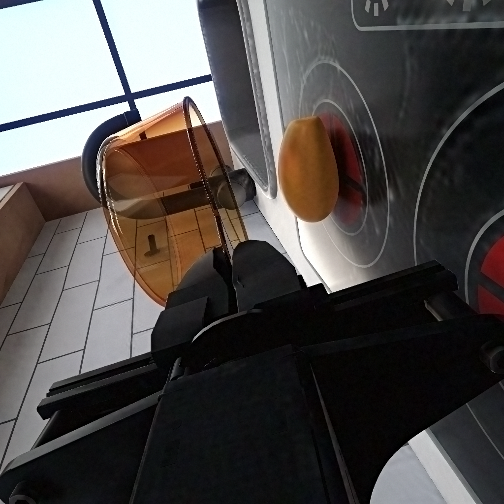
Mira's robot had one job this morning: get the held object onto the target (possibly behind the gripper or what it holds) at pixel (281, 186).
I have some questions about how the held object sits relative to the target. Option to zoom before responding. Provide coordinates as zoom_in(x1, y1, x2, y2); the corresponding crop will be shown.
zoom_in(70, 0, 370, 300)
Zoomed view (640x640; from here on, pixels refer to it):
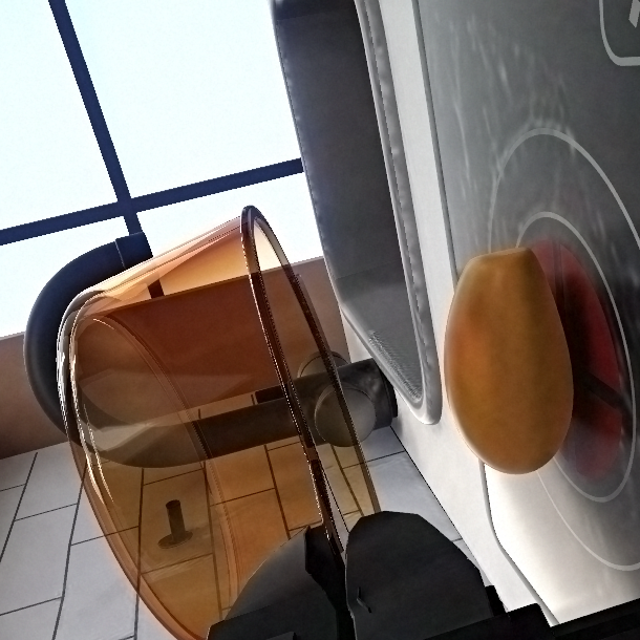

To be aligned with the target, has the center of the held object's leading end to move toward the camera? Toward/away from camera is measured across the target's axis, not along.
No

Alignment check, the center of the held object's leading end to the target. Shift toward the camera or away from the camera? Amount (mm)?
Away, 3.4 mm

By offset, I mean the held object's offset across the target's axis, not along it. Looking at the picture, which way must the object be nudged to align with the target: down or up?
Down

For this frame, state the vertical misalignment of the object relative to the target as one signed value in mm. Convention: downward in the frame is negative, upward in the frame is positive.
+1.9 mm

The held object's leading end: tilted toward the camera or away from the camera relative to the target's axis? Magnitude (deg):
Toward, 10.2°

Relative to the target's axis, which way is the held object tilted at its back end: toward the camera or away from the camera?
Away

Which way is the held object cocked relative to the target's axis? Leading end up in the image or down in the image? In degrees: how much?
Up, 3.9°

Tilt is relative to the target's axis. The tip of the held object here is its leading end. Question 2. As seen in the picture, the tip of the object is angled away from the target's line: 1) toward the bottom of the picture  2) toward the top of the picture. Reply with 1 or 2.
2
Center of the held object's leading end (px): (334,420)
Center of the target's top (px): (451,397)
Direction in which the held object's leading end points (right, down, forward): [0.94, -0.32, -0.08]
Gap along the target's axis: 25.0 mm
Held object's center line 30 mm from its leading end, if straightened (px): (188,460)
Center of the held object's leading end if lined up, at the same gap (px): (336,429)
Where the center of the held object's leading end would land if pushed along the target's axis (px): (453,387)
